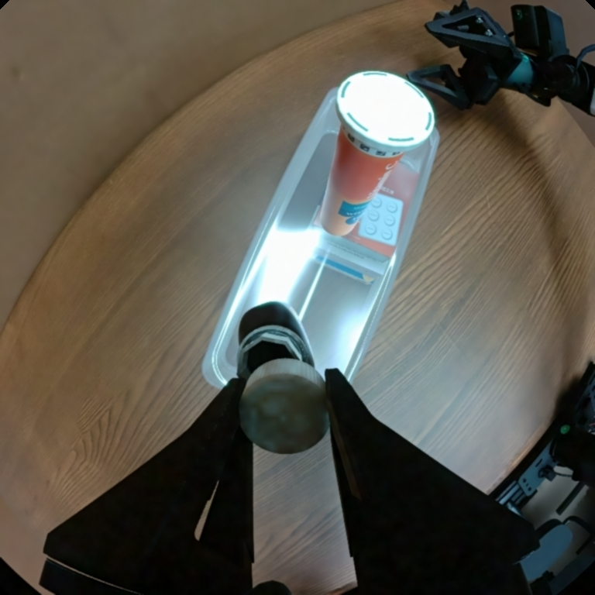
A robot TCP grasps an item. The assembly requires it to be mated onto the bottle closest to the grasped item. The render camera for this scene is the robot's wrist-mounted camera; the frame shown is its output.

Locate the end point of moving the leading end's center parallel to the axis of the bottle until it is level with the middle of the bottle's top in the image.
[286, 394]
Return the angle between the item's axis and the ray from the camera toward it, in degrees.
24.4°
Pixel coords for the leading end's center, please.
[286, 397]
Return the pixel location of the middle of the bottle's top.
[268, 369]
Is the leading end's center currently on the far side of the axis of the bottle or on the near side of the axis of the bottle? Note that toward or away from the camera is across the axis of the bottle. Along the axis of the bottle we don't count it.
far side
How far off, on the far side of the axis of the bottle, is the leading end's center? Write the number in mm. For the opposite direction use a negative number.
8
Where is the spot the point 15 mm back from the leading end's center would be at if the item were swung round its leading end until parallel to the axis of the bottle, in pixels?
[284, 412]
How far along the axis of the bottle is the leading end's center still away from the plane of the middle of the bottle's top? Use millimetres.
Hard to tell from nearly end-on: about 0 to 11 mm. A look from the side would settle it.
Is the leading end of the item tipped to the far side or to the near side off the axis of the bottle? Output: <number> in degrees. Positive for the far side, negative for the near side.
-5.6
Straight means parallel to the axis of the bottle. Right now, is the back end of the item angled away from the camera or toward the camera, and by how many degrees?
Away from the camera, 5.6 degrees
